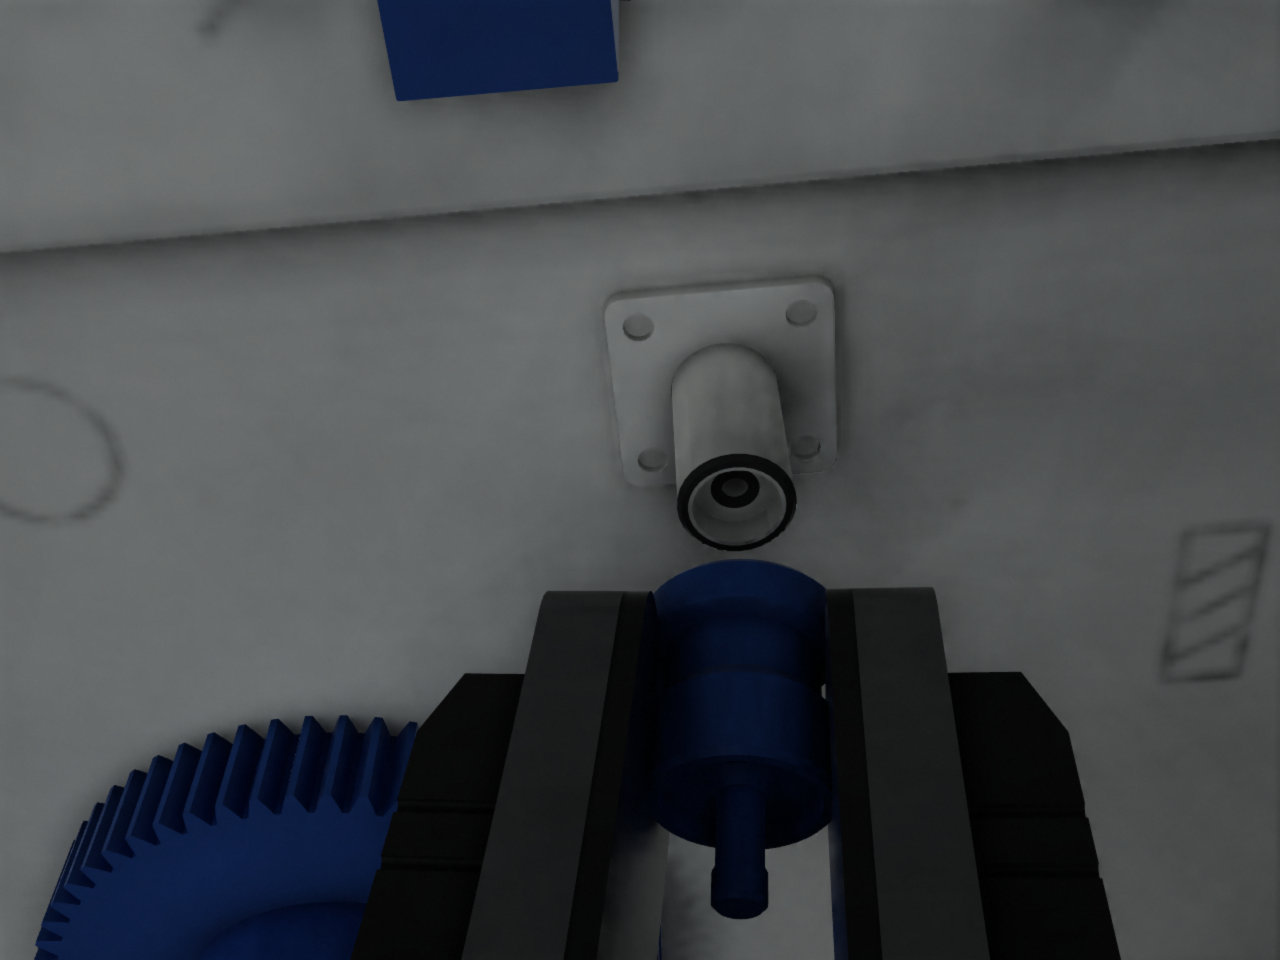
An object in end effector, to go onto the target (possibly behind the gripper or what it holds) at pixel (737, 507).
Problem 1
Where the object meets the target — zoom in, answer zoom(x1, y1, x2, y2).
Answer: zoom(290, 260, 990, 960)
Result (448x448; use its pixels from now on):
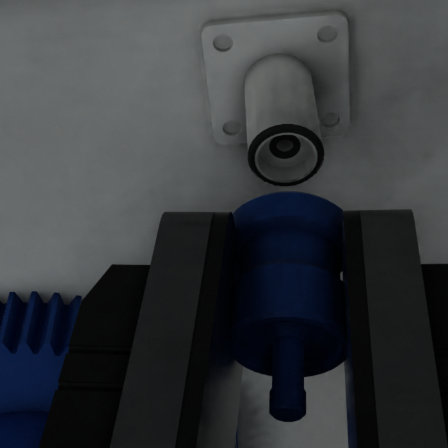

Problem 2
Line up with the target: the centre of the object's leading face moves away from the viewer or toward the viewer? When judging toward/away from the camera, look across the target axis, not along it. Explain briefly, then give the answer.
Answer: Leading end at (289, 228), target at (286, 158)
Gap along the axis ≈ 5.1 mm
Pushed straight on, it lands at (286, 198)
Its miss has a component of 40.3 px away from the viewer
Scale that way ≈ 7.07 px/mm
Offset = 40.3 / 7.07 = 5.7 mm
So: Toward

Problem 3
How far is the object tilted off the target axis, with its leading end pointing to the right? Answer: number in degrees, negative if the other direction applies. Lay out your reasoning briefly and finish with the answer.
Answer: Leading end at (289, 228)
20 mm back along its center line: (287, 399)
If it were straight, that would be at (304, 373)
The difference has a component of 19.7 px to the left
At about 10.79 px/mm, that's 19.7 / 10.79 = 1.8 mm
Its rear end leans asin(1.8 / 20) = 5° that way, so its leading end points to the right
So: 5

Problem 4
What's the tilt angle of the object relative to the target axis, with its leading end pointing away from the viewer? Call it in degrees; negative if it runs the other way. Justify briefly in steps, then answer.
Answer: Leading end at (289, 228)
20 mm back along its center line: (287, 399)
If it were straight, that would be at (304, 373)
The difference has a component of 28.4 px away from the viewer
At about 7.08 px/mm, that's 28.4 / 7.08 = 4.0 mm
Its rear end leans asin(4.0 / 20) = 12° that way, so its leading end points toward the viewer
So: -12
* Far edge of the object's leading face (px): (294, 264)
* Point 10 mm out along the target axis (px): (292, 217)
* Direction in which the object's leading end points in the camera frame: [0.06, -0.74, 0.67]
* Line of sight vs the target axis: 37°
